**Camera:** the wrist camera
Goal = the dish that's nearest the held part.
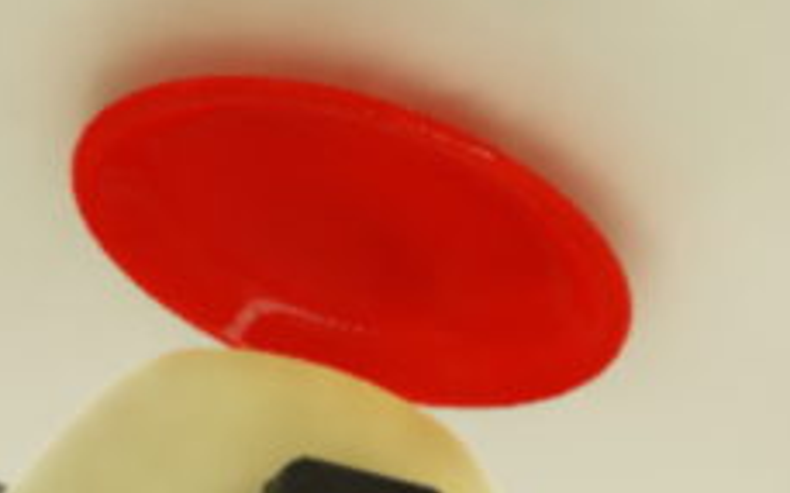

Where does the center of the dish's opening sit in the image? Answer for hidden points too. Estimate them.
(333, 273)
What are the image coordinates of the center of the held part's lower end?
(325, 393)
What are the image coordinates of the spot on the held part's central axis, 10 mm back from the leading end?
(305, 451)
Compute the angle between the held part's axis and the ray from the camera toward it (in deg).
74
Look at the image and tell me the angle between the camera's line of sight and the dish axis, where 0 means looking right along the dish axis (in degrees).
63
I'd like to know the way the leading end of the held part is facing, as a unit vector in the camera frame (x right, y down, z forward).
[0.32, -0.90, 0.28]
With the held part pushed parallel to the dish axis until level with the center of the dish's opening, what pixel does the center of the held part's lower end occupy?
(364, 273)
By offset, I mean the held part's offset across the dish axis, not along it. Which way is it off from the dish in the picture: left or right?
Right
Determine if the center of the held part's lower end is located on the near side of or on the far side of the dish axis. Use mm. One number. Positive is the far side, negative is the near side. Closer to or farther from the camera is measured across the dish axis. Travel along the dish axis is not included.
-4
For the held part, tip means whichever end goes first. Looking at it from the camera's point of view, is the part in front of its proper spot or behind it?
front
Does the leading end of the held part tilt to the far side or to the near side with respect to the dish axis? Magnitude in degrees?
5 degrees to the near side
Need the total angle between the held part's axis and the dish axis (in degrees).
5
